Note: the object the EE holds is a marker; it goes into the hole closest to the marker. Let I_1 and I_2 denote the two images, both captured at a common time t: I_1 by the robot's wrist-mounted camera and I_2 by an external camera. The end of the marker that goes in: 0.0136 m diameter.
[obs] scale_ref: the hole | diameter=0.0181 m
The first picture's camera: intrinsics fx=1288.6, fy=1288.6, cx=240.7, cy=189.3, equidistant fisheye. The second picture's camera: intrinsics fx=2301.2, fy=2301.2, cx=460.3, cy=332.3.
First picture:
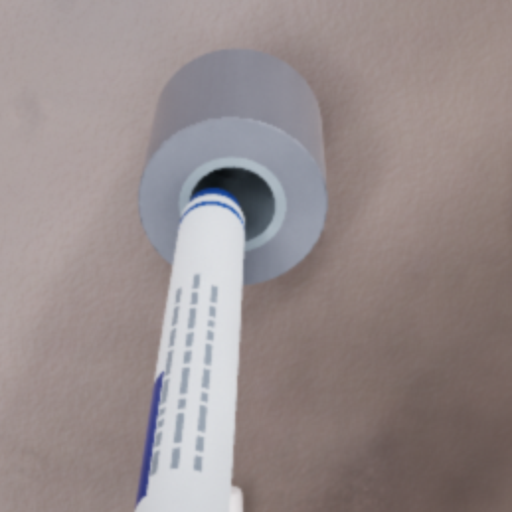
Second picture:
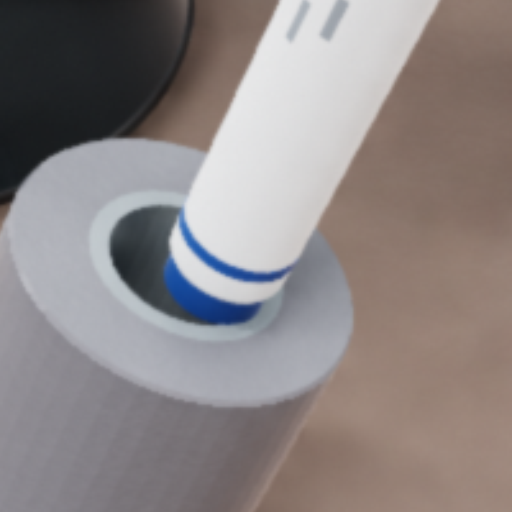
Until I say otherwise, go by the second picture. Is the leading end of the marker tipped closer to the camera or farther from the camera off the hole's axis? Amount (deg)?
farther, 1°
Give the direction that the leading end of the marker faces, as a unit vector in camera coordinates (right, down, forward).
[-0.41, 0.65, 0.64]
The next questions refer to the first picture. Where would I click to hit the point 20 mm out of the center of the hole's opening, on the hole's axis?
x=229, y=252
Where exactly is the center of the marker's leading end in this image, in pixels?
x=213, y=211
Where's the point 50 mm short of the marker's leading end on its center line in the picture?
x=200, y=341
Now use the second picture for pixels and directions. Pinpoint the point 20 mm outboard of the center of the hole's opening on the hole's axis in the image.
x=251, y=134
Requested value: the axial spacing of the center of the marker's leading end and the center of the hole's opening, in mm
0 mm
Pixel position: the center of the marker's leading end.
x=212, y=288
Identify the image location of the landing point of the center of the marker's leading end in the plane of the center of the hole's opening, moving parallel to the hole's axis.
x=211, y=289
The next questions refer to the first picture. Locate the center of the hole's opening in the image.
x=232, y=205
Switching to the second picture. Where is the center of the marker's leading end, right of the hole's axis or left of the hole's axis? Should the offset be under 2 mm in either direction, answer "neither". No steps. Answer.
right
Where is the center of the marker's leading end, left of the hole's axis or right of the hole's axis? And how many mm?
right, 4 mm
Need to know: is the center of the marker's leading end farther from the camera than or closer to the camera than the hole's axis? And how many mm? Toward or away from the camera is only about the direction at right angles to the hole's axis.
closer, 2 mm
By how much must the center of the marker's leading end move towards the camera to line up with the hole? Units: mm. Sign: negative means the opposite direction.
-2
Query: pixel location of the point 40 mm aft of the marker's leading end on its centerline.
x=349, y=18
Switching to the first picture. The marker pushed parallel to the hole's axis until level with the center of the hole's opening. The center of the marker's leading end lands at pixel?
x=213, y=211
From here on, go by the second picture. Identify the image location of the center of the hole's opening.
x=187, y=264
